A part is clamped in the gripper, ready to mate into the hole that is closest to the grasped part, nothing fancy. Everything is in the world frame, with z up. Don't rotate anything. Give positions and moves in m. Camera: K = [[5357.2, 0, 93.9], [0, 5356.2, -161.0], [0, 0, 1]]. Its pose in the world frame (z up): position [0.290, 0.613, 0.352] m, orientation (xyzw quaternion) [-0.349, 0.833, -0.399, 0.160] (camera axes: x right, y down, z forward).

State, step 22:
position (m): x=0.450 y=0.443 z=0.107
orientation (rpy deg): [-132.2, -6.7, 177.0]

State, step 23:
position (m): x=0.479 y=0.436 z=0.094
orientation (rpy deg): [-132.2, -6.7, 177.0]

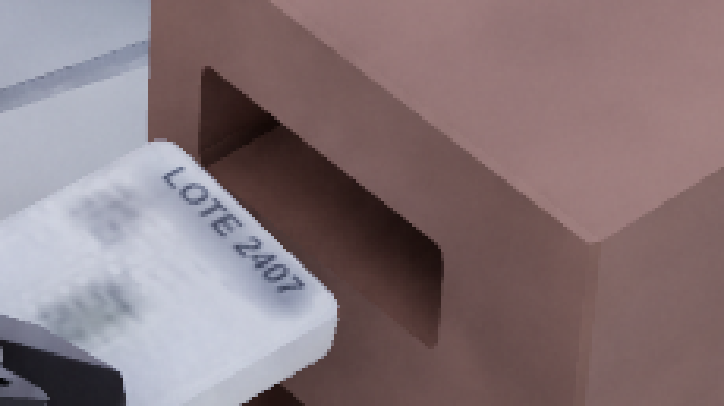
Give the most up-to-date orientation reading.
[-132.2, -6.7, 177.0]

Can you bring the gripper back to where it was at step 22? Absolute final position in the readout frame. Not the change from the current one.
x=0.450 y=0.443 z=0.107

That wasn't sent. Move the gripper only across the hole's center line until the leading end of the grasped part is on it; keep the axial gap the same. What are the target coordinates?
x=0.479 y=0.436 z=0.094
